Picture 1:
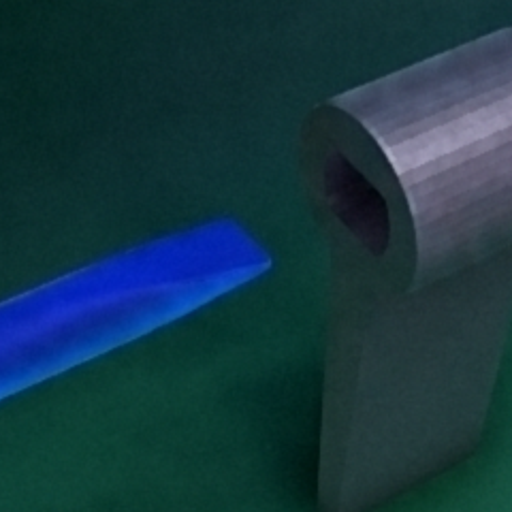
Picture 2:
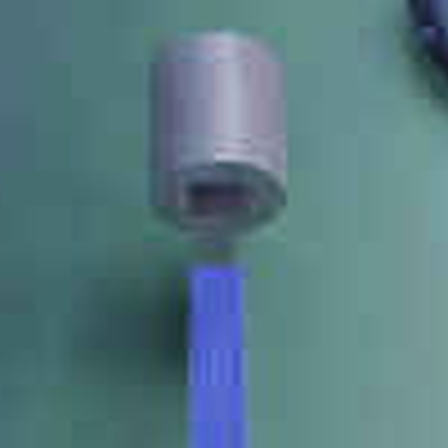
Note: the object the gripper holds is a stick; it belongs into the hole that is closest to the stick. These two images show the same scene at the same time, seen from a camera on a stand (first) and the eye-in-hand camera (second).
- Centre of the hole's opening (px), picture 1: (356, 203)
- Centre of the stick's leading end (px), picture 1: (251, 241)
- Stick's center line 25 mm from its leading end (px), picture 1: (38, 334)
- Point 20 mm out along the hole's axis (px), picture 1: (199, 272)
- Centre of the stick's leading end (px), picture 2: (215, 267)
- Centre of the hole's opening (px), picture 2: (217, 199)
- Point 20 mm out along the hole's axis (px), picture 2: (220, 306)
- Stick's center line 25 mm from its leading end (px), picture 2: (217, 409)
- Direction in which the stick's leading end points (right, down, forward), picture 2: [0.00, -0.91, 0.42]
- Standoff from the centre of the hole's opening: 13.1 mm
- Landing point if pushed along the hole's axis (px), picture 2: (213, 197)
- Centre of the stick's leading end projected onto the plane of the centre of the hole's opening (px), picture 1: (352, 196)
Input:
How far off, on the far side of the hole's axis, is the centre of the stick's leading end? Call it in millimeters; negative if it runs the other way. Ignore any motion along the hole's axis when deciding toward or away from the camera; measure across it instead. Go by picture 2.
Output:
-0.4
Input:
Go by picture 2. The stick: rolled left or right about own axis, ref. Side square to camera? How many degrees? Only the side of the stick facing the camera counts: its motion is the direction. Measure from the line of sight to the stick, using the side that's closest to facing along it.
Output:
Hard to tell from this view: somewhere between 34 degrees left and 3 degrees right. A closer look or another angle would help.
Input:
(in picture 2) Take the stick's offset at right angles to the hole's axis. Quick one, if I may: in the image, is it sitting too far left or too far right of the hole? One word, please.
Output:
left
